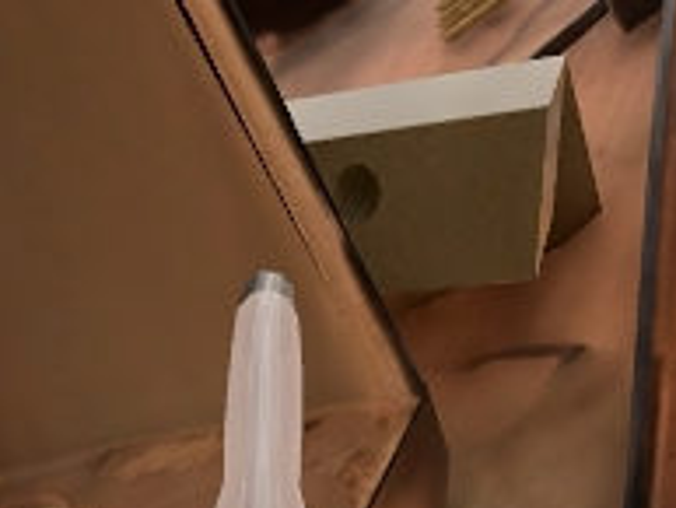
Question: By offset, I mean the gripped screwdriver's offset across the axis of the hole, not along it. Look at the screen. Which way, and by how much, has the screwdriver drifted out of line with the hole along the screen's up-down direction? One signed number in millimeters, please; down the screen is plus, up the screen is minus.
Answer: -9 mm

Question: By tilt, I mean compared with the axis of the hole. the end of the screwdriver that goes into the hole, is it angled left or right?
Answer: left

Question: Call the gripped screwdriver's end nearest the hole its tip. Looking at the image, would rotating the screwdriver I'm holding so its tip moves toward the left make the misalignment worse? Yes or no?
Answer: Yes

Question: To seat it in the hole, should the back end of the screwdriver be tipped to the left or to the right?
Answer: left

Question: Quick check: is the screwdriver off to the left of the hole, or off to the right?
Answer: It's off to the right.

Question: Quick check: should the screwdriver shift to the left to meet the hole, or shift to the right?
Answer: It should shift to the left.

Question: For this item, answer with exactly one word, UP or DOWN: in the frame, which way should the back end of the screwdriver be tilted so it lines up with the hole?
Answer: UP

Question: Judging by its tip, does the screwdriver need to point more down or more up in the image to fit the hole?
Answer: down
